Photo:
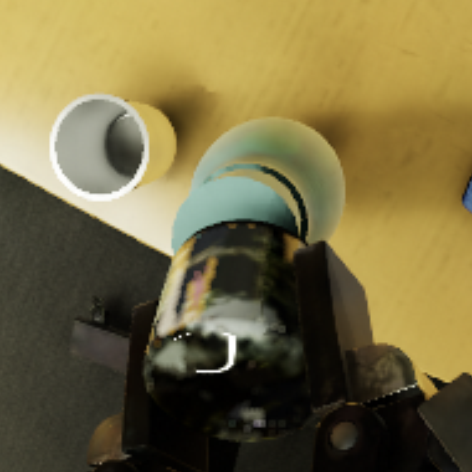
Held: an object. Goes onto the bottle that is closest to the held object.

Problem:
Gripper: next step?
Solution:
Swing the object's rear end 29° up in the image, pivoting on its leading end. Move the object 4.2 mm left and 7.9 mm up in the image. Then push it straight on.
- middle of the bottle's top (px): (235,241)
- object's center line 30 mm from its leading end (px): (239,378)
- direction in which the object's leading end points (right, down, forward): [0.00, -0.46, 0.89]
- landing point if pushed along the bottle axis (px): (252,272)
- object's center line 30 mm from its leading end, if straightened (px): (233,315)
